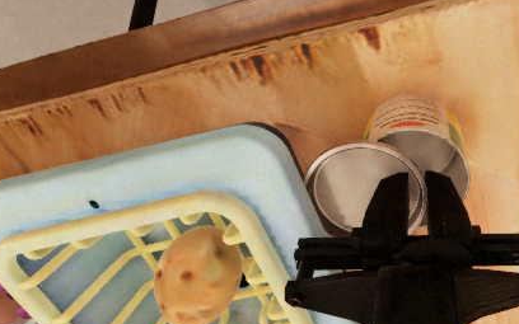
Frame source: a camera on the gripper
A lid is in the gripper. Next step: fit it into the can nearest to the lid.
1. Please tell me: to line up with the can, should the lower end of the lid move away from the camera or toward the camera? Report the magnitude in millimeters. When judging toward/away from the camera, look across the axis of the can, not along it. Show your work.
Leading end at (367, 190), can at (412, 181)
Gap along the axis ≈ 4.6 mm
Pushed straight in, it lands at (368, 185)
Its miss has a component of 9.3 px away from the camera
Scale that way ≈ 1.66 px/mm
Offset = 9.3 / 1.66 = 5.6 mm
Final answer: Toward, 5.6 mm

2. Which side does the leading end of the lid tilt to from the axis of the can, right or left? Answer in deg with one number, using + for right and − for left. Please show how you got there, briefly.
Leading end at (367, 190)
10 mm back along its center line: (364, 200)
If it were straight, that would be at (364, 200)
The difference has a component of 0.1 px right
At about 2.06 px/mm, that's 0.1 / 2.06 = 0.0 mm
Its tail end leans asin(0.0 / 10) = 0° that way
Final answer: 0

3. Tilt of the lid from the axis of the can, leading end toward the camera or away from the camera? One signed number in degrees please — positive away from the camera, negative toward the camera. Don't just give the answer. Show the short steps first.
If it were straight, the lid would be seen about 32° from end-on
It's seen about 31° from end-on
Its tail end leans 32 - 31 = 1° toward the camera, so its leading end points away from the camera
Final answer: 1

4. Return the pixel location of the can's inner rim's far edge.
(405, 226)

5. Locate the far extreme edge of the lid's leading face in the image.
(363, 233)

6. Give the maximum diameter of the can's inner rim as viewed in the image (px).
111 px

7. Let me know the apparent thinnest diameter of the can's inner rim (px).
96 px
